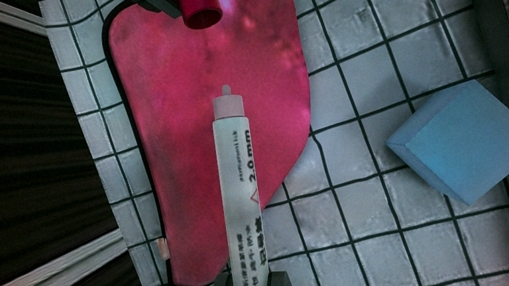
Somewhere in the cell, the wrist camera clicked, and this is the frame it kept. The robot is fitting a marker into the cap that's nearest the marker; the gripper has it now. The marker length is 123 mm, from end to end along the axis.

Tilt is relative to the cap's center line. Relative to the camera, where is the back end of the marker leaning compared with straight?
Toward the camera
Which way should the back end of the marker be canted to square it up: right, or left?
It should be canted right.
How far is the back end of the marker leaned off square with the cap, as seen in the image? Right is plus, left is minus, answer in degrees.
-10.4°
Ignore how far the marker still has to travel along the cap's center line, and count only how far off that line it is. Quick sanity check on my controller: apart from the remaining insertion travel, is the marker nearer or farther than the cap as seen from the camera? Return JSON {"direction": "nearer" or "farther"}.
{"direction": "farther"}
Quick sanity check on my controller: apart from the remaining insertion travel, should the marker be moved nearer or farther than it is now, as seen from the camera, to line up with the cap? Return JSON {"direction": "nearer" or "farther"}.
{"direction": "nearer"}
